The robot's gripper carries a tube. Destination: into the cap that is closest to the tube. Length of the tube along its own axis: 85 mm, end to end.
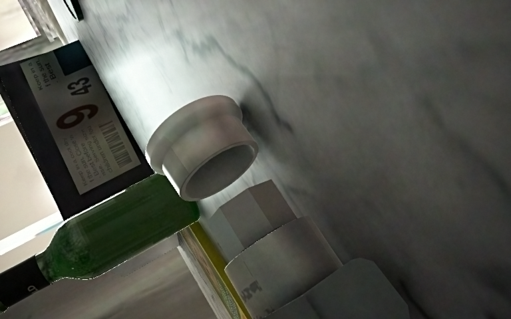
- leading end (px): (242, 202)
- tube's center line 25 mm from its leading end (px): (288, 277)
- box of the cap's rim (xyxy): [185, 144, 254, 198]
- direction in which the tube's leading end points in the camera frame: [-0.53, -0.80, 0.30]
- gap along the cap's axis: 13.1 mm
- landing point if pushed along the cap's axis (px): (218, 169)

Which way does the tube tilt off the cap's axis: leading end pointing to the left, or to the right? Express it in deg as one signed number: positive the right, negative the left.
3

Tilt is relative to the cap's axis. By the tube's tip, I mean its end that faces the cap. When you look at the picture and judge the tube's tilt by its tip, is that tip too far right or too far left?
The tip is too far right.

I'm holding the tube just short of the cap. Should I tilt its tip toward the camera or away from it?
Away from the camera.

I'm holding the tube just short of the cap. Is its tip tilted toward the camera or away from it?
Toward the camera.

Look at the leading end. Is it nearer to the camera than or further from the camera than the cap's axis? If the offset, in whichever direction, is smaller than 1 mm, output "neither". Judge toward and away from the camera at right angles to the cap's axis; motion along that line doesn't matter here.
nearer

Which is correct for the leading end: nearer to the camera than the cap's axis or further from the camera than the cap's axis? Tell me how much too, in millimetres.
nearer, 3.0 mm
